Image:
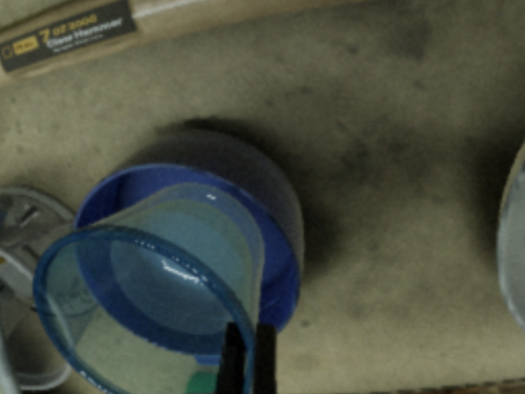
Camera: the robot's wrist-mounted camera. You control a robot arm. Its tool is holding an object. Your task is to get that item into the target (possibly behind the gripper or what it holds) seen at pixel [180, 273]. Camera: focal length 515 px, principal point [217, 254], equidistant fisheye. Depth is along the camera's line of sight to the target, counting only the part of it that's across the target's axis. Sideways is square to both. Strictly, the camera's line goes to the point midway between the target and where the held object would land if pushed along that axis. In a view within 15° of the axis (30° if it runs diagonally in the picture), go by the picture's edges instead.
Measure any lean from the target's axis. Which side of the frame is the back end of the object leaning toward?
Left
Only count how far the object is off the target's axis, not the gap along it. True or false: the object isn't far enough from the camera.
True
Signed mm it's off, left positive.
-2.3 mm
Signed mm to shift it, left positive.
2.3 mm
